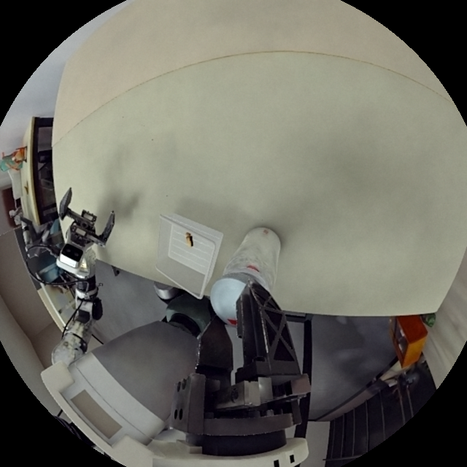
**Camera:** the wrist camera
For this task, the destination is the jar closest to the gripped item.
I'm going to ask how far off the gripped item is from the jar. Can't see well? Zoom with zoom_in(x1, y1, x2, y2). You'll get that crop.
zoom_in(190, 250, 290, 350)
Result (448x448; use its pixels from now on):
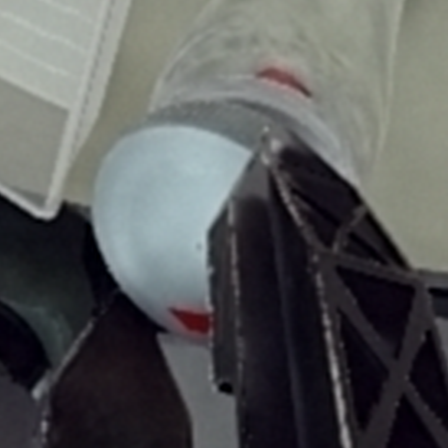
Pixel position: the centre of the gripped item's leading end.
[224, 223]
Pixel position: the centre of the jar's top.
[239, 191]
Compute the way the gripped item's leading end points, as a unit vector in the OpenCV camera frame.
[0.50, -0.15, 0.85]
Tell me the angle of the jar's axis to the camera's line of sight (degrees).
41
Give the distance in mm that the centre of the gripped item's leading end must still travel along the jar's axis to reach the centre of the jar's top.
7.5 mm
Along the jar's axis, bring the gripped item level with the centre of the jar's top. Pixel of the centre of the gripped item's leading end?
[234, 199]
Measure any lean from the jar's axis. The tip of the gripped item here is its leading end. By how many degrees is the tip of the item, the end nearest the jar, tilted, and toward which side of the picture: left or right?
15° to the right
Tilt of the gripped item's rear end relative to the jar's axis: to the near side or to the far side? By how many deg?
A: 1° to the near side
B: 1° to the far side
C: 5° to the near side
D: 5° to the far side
C
